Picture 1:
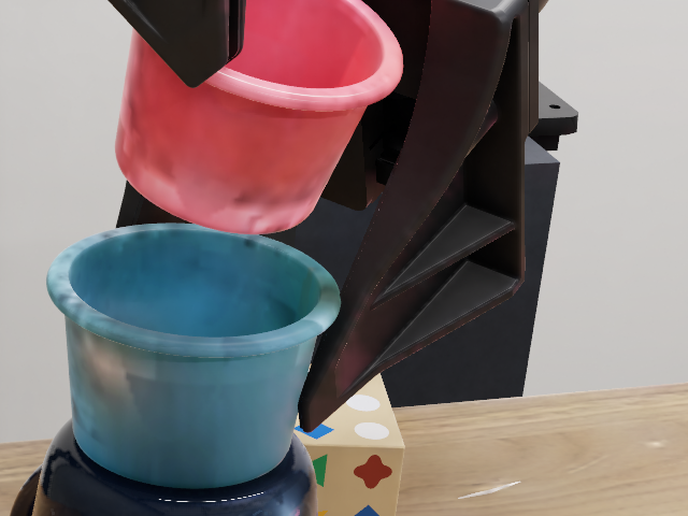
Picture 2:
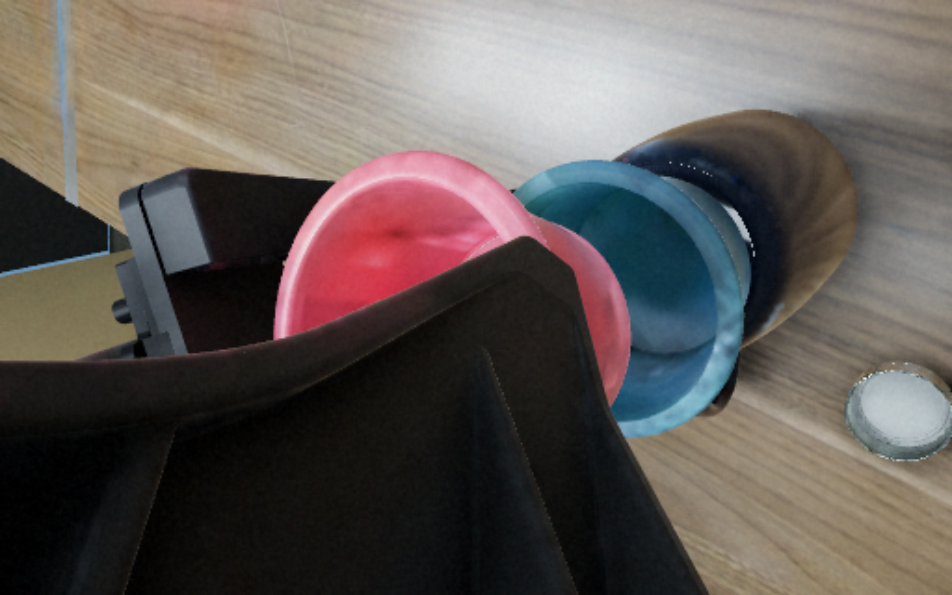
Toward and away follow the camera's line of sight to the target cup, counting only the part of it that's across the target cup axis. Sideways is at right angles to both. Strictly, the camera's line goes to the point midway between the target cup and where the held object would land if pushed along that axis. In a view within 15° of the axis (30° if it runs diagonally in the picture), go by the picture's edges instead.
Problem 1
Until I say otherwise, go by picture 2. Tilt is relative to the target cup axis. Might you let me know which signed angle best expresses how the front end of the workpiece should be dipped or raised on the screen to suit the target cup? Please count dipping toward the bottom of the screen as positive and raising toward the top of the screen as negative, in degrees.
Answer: -13°

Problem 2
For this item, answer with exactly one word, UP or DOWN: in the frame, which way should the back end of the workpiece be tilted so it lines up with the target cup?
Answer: DOWN

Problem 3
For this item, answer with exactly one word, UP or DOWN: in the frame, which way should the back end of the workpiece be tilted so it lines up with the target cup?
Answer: DOWN

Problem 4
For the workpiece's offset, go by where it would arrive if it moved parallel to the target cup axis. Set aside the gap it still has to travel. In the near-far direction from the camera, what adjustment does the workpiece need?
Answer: Move it nearer the camera.

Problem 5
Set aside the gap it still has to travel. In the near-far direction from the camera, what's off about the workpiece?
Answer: It's too far from the camera.

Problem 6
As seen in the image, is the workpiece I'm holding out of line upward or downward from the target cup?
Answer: upward

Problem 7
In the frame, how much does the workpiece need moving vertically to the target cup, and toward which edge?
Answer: 2.2 mm, toward the bottom edge
